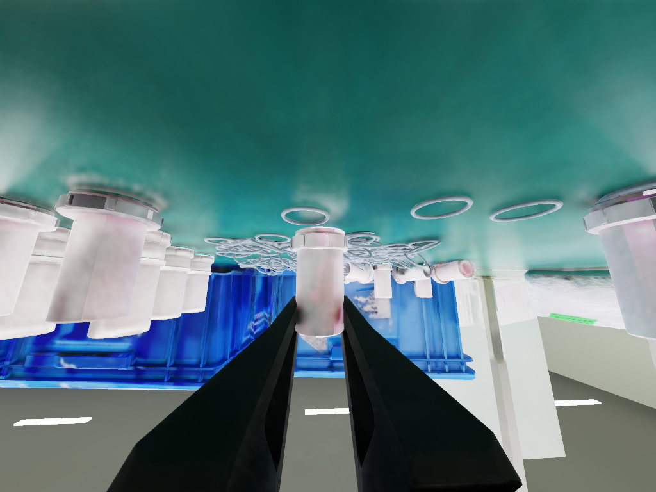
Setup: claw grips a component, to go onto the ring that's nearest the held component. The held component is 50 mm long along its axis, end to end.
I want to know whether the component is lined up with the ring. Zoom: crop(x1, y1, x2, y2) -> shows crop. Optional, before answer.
crop(240, 180, 430, 370)
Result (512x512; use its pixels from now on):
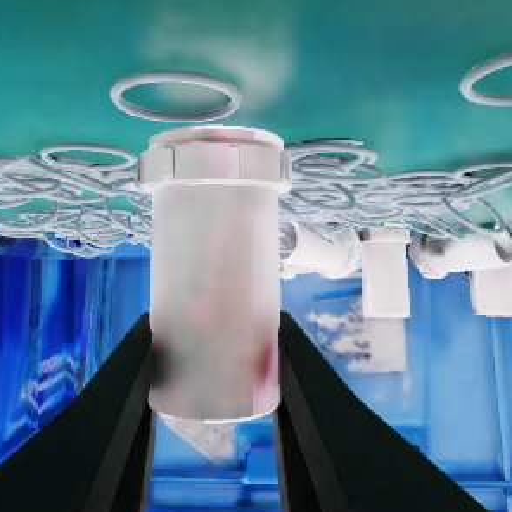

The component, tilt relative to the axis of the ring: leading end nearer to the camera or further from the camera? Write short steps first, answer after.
If it were straight, the component would be seen about 74° from end-on
It's seen about 78° from end-on
Its tail end leans 78 - 74 = 4° further from the camera, so its leading end points nearer to the camera
Answer: nearer

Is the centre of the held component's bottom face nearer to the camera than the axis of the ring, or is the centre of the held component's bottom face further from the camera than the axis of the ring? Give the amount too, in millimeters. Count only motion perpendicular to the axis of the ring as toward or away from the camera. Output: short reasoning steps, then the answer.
Leading end at [216, 139], ring at [176, 103]
Gap along the axis ≈ 4.6 mm
Pushed straight on, it lands at [216, 118]
Its miss has a component of 13.4 px further from the camera
Scale that way ≈ 1.68 px/mm
Offset = 13.4 / 1.68 = 8.0 mm
Answer: 8.0 mm further
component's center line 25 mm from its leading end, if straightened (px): [215, 265]
